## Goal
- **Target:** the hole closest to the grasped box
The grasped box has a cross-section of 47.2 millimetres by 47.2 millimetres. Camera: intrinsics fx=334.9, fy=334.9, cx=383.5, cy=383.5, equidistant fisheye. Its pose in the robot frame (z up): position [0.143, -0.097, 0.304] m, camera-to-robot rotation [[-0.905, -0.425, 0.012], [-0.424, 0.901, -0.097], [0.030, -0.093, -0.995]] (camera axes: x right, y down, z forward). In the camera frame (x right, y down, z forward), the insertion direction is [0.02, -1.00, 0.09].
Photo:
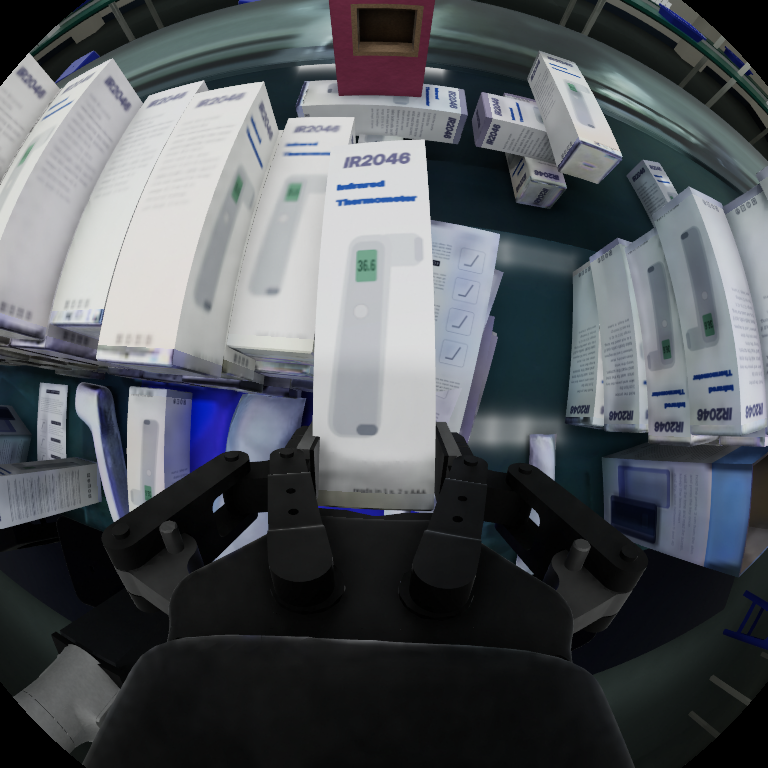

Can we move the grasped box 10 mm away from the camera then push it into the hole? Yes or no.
No. That move goes the wrong way. Roll the grasped box 7.6 degrees clockwise, as seen from its back end. Shift the grasped box 10 mm toward the camera. Then guide it straight in.
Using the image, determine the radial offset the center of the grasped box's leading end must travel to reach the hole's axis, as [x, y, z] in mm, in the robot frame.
[0.3, 0.1, 10.3]
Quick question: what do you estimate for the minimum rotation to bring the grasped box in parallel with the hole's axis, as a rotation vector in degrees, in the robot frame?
[1, 0, -1]
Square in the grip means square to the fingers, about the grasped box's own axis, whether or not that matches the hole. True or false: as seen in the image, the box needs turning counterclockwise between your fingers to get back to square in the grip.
False
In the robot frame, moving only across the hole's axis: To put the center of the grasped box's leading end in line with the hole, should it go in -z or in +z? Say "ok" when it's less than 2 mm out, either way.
+z
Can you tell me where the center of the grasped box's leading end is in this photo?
(382, 169)
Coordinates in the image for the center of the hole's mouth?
(386, 30)
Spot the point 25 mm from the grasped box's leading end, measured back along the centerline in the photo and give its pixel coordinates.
(382, 203)
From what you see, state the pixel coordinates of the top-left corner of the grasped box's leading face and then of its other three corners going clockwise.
(331, 145), (424, 138), (425, 191), (349, 195)
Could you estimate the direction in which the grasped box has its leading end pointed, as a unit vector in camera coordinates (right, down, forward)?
[0.01, -1.00, 0.08]
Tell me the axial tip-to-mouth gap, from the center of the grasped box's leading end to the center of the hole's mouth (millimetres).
173
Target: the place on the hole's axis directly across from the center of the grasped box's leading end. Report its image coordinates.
(382, 157)
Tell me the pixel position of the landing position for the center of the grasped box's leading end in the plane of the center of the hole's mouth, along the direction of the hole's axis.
(386, 39)
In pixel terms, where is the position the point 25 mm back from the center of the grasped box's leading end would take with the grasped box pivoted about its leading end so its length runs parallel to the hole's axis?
(381, 202)
